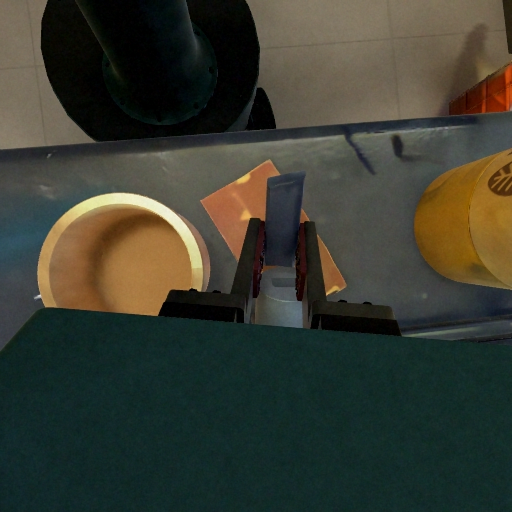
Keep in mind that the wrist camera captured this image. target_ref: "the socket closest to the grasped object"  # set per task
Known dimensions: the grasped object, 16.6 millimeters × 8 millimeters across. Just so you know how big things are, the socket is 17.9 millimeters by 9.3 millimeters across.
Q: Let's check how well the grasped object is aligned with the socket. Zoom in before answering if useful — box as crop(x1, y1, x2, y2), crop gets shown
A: crop(170, 140, 350, 320)
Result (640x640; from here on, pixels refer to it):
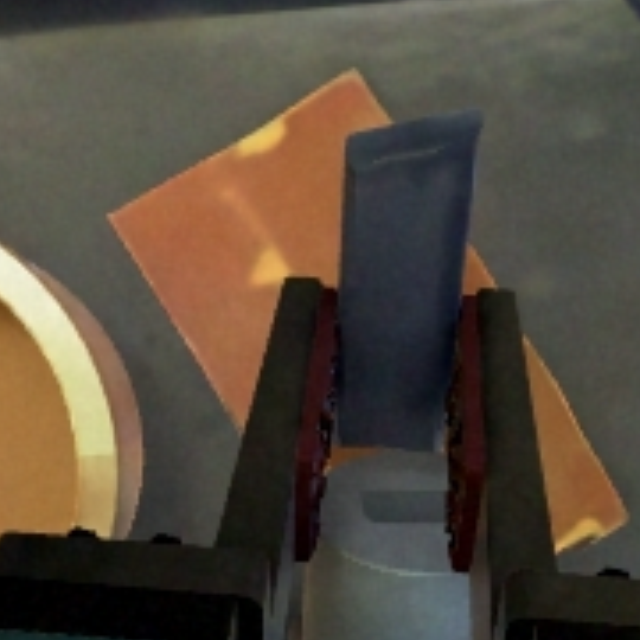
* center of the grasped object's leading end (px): [387, 440]
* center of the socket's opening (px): [419, 506]
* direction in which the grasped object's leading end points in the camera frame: [-0.02, 0.78, 0.62]
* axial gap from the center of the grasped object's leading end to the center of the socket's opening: 13.7 mm
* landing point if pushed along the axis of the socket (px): [382, 516]
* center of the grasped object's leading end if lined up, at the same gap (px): [425, 430]
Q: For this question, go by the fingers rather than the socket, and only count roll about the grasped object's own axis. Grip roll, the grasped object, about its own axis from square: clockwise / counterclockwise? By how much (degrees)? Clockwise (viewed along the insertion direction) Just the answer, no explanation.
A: 0°
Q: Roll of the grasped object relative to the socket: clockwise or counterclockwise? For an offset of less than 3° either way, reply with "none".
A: clockwise
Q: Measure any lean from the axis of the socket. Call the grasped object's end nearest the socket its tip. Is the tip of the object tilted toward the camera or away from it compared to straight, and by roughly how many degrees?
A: Away from the camera, 10°
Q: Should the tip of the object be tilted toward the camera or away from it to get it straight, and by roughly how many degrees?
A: Toward the camera, 10°
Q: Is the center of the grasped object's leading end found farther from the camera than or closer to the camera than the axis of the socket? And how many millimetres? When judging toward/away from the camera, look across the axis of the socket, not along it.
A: closer, 3.7 mm
